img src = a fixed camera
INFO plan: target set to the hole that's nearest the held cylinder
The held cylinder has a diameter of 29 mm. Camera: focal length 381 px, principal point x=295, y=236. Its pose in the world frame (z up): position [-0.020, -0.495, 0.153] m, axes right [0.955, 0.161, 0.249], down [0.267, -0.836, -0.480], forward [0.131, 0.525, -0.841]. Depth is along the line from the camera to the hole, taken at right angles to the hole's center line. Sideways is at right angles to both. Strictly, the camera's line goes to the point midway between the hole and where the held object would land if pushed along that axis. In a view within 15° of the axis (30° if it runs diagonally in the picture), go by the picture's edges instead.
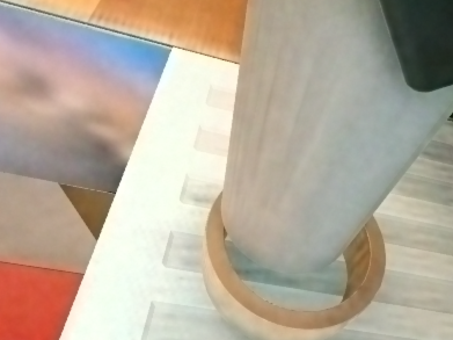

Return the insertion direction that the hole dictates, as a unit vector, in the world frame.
[0.00, 0.00, -1.00]

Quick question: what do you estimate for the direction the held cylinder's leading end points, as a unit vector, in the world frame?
[0.01, 0.01, -1.00]

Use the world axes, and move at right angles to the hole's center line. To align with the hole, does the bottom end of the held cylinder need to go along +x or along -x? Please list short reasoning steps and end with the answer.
Move right ≈ 4.7 mm, along [0.98, -0.21, 0.00]
Move to the far side ≈ -3.3 mm, along [0.21, 0.98, 0.00]
x: 4.7 × 0.98 + -3.3 × 0.21 = 3.9 mm
Answer: +x

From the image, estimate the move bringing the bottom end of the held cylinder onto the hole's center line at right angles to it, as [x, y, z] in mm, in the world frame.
[3.9, -4.2, 0.0]

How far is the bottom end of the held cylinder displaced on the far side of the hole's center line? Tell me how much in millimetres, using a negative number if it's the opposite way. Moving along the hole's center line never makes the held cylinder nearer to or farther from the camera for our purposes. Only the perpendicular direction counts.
3.3

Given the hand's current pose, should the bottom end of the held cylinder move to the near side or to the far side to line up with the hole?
near side

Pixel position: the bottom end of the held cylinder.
x=288, y=212

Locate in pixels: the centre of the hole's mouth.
x=300, y=237

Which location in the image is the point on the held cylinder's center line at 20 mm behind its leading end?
x=314, y=152

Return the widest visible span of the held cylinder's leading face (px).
134

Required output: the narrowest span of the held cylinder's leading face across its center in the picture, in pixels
110

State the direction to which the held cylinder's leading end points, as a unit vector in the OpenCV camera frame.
[-0.24, 0.47, 0.85]

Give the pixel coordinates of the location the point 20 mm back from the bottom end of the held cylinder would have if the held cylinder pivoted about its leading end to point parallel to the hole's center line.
x=315, y=151

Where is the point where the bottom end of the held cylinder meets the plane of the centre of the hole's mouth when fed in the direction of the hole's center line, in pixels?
x=286, y=217
